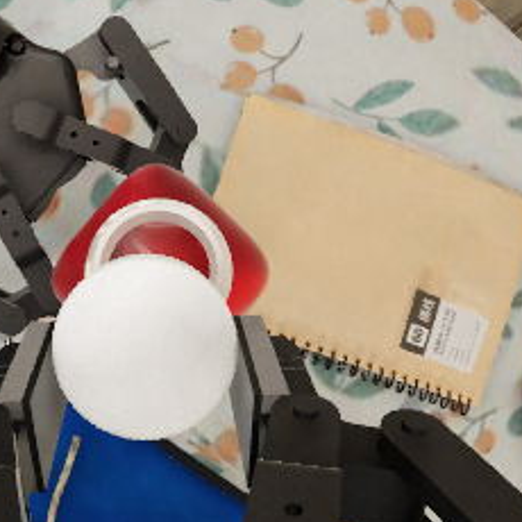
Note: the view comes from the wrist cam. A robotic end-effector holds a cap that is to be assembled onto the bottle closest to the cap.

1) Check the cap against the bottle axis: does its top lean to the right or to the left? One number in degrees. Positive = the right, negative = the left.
+1

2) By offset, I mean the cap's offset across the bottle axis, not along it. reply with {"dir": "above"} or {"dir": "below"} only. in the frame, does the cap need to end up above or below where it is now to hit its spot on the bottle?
{"dir": "above"}

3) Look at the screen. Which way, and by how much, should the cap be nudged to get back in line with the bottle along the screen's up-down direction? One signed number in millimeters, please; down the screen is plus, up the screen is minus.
-17.1 mm

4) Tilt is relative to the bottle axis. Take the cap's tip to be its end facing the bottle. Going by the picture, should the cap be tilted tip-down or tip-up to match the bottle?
tip-down

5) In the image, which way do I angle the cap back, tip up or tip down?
Tip down

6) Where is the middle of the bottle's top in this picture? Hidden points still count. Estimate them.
[158, 268]

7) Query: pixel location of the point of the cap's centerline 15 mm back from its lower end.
[144, 350]

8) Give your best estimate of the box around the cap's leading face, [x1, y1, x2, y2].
[61, 253, 231, 420]

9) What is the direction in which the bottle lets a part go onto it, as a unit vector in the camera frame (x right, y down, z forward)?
[0.03, -0.11, 0.99]

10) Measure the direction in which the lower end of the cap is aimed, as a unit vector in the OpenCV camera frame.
[0.02, -0.22, 0.98]

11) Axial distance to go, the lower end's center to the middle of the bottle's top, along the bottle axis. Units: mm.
Unclear from nearly end-on: about 3 to 19 mm. A look from the side would settle it.

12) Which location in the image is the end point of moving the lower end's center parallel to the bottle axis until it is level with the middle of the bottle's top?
[147, 337]
